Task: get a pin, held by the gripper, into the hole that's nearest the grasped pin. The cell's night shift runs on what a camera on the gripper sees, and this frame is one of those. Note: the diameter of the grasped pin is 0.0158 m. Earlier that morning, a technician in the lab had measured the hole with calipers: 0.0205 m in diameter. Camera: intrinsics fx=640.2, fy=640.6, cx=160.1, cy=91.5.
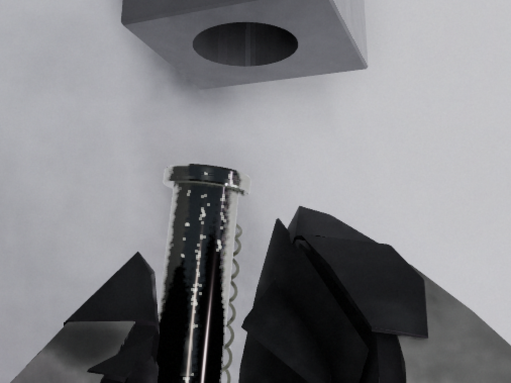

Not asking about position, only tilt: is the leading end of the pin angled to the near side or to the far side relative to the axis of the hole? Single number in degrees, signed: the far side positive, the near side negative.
-3
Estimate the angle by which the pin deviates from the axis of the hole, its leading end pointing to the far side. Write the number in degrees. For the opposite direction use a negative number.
-3
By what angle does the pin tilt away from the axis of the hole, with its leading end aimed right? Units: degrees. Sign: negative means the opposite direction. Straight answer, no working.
4
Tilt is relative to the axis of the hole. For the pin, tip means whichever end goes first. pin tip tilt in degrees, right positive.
4
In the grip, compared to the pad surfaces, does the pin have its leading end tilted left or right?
right
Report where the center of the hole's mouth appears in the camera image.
(244, 45)
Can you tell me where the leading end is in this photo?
(207, 172)
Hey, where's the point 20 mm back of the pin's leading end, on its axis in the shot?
(195, 286)
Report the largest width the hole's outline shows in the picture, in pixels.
105
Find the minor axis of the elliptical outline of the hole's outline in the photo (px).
44
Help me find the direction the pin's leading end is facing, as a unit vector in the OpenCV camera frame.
[0.13, -0.95, 0.29]
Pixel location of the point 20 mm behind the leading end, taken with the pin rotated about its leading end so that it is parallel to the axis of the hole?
(204, 287)
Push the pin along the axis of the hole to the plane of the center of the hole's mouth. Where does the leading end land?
(212, 44)
